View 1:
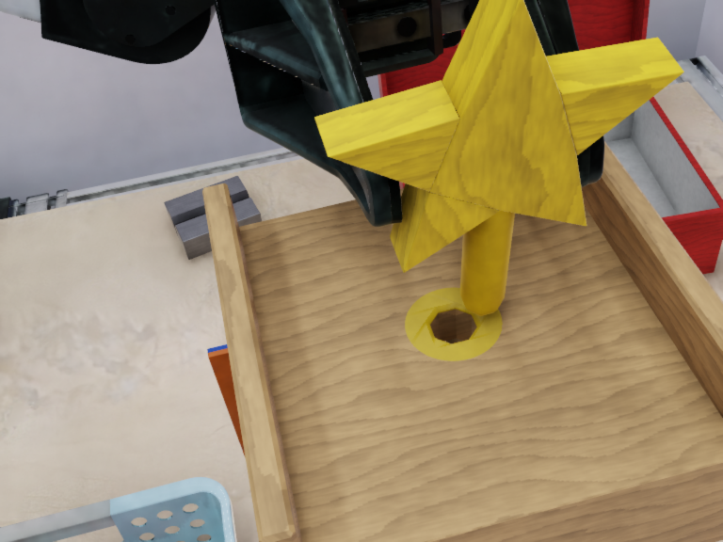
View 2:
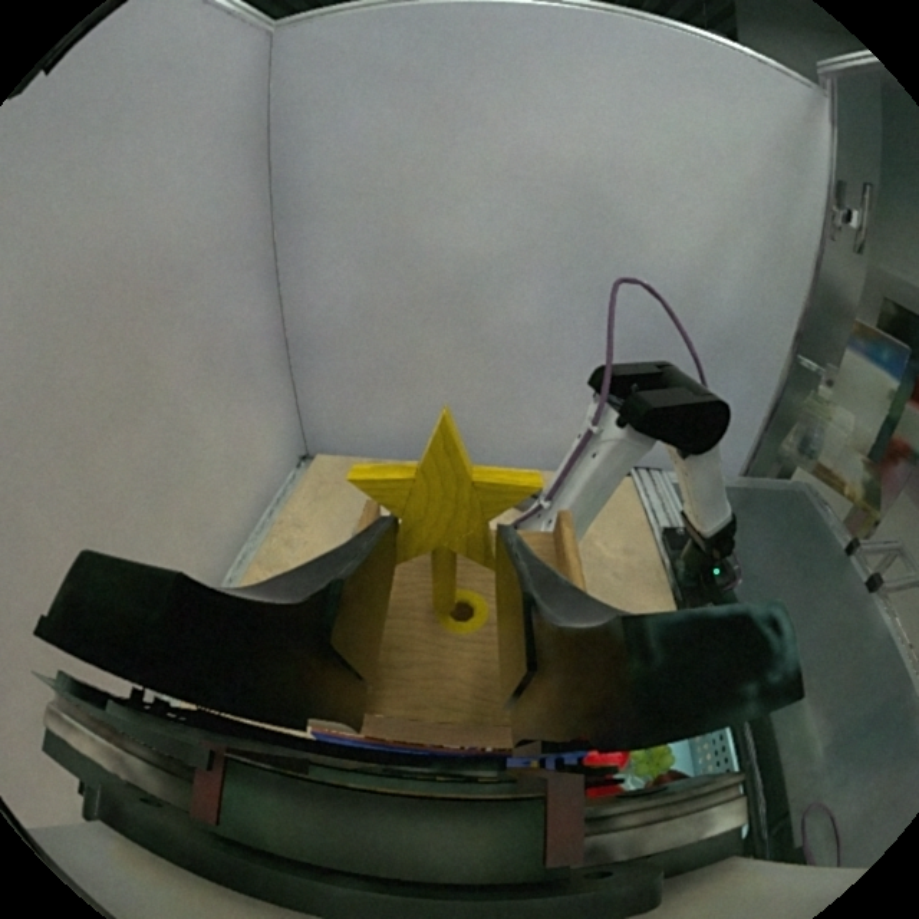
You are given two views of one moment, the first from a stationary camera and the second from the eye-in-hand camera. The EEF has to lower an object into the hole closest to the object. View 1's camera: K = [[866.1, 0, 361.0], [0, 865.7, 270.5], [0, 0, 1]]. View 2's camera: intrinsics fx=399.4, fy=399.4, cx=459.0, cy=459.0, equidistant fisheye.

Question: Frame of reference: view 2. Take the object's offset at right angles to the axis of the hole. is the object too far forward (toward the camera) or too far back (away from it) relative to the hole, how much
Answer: too far forward, 0.9 mm

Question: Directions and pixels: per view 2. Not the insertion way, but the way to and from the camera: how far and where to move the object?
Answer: 0.9 mm farther from the camera

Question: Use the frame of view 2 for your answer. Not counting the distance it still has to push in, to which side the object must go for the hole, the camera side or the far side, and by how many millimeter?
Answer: To the far side, 0.9 mm.

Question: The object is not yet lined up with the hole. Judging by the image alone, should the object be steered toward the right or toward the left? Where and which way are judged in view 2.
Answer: Toward the right

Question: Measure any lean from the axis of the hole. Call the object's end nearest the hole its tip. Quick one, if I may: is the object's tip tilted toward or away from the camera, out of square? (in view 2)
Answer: Toward

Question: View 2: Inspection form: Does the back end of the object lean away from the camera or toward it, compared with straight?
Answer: The back end leans 8.2° away from the camera.
